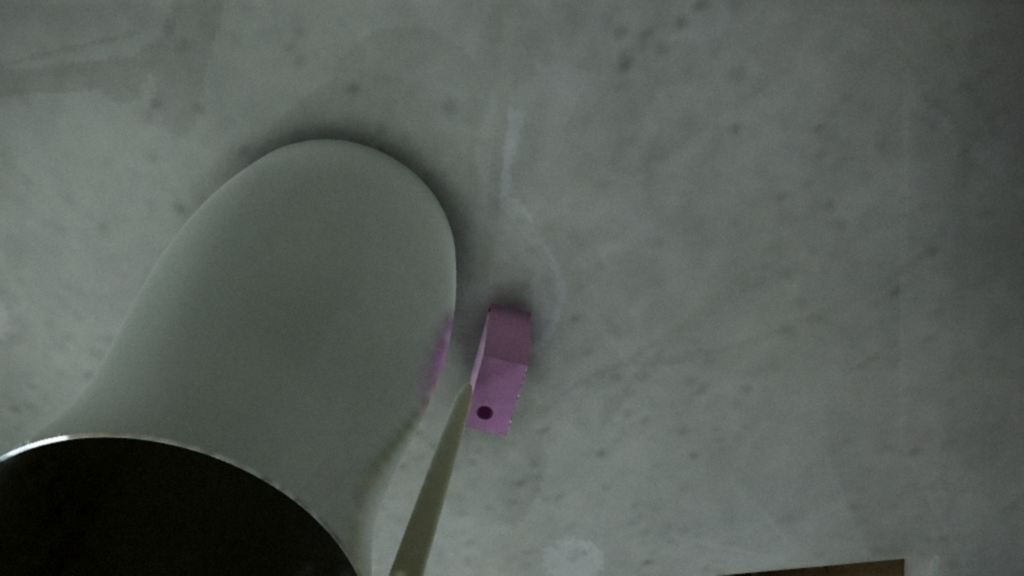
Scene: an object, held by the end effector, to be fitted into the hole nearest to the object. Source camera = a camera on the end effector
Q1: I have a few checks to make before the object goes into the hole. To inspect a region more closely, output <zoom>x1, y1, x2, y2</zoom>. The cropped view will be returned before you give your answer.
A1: <zoom>370, 300, 530, 460</zoom>
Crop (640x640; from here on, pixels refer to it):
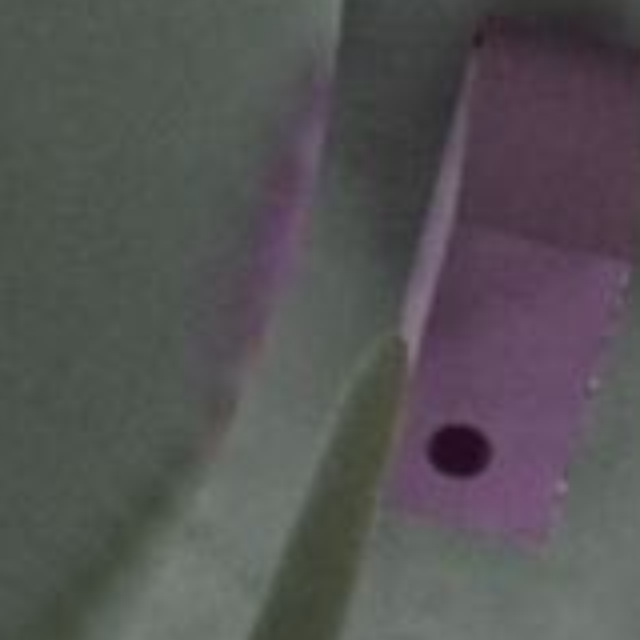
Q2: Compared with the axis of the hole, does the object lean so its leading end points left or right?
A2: Right
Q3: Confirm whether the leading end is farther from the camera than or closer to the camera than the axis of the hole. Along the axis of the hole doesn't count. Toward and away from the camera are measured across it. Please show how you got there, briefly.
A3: Leading end at (392, 345), hole at (459, 451)
Gap along the axis ≈ 1.9 mm
Pushed straight in, it lands at (394, 332)
Its miss has a component of 108.5 px closer to the camera
Scale that way ≈ 10.21 px/mm
Offset = 108.5 / 10.21 = 10.6 mm
Final answer: Closer
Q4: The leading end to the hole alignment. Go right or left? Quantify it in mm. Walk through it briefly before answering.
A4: Leading end at (392, 345), hole at (459, 451)
Gap along the axis ≈ 1.9 mm
Pushed straight in, it lands at (394, 332)
Its miss has a component of 81.1 px left
Scale that way ≈ 12.33 px/mm
Offset = 81.1 / 12.33 = 6.6 mm
Final answer: Right, 6.6 mm
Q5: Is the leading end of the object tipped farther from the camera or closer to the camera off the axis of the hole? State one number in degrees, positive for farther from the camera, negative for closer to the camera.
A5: 17
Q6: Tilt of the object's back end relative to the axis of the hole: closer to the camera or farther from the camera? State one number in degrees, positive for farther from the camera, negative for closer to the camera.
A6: -17
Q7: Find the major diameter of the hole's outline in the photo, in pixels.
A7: 65 px
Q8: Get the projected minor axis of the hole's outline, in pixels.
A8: 53 px
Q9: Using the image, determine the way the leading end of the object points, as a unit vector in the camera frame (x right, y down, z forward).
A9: [0.05, -0.18, 0.98]
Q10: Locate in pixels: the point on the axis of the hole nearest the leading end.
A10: (457, 464)
